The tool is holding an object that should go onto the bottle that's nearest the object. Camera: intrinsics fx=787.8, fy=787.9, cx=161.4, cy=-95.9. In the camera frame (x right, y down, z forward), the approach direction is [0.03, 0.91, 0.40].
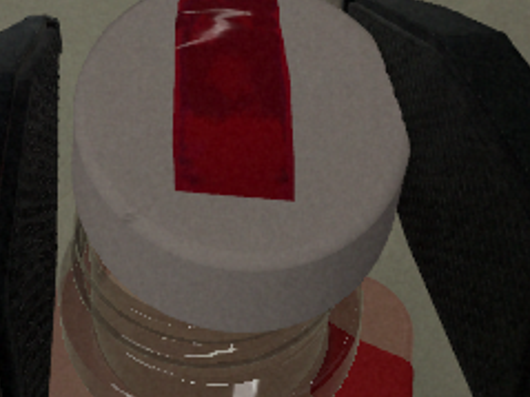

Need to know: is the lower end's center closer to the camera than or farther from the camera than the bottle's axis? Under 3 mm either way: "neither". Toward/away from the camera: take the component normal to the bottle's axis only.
neither

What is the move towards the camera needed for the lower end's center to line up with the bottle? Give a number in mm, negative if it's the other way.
-0.6

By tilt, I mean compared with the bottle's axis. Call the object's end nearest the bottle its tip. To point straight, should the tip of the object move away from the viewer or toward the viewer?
toward

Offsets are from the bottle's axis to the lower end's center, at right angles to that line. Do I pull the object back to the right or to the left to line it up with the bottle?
left

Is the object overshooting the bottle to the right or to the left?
right

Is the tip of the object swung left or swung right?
It's swung left.
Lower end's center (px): (233, 160)
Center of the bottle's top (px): (208, 207)
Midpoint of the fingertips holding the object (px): (220, 13)
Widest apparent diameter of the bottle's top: 274 px
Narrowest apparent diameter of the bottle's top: 207 px
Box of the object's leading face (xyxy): [73, 32, 395, 333]
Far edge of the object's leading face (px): (233, 31)
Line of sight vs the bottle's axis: 45°
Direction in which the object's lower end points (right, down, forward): [0.01, 0.73, 0.68]
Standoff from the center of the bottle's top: 8.4 mm
